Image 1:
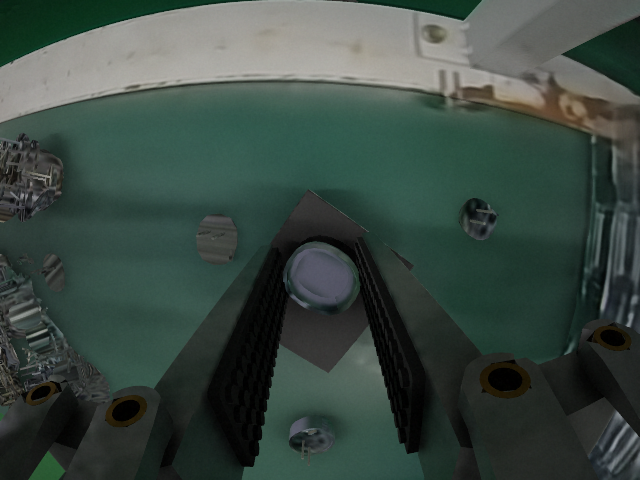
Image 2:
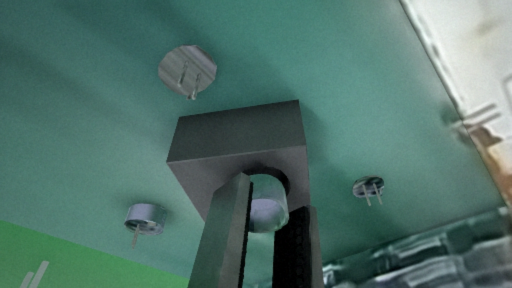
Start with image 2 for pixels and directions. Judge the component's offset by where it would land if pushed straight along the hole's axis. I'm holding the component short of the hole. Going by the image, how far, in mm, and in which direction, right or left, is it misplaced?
2 mm, left
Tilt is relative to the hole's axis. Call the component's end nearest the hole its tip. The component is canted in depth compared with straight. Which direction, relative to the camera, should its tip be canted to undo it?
Toward the camera
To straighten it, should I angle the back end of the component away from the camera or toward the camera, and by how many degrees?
Away from the camera, 5 degrees
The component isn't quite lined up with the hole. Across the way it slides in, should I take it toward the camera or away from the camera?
away
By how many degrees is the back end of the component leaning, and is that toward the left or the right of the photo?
2°, toward the right.
